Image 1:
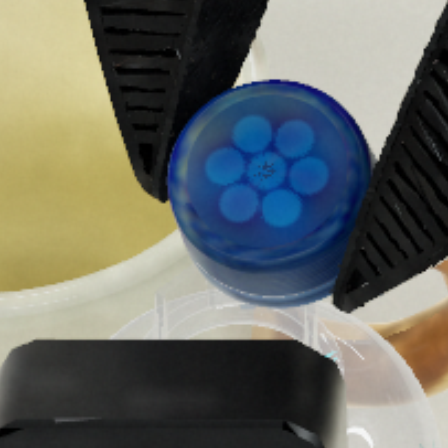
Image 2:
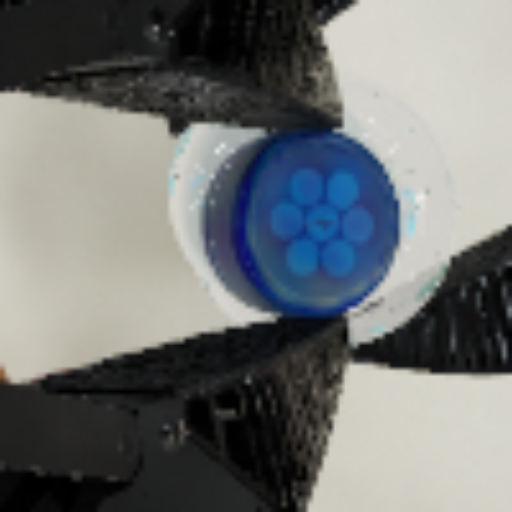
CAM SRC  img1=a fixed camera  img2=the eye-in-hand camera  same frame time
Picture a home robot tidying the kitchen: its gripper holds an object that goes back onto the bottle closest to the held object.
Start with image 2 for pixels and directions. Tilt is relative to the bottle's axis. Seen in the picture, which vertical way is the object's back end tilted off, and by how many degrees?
Up, 3°

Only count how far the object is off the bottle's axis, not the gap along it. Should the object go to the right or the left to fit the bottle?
It should go to the right.

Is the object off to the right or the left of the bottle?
It's off to the left.

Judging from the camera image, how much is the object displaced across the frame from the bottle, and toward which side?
13.2 mm toward the left

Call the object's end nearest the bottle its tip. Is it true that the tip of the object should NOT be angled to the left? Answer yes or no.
yes

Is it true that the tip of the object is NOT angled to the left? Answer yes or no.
no
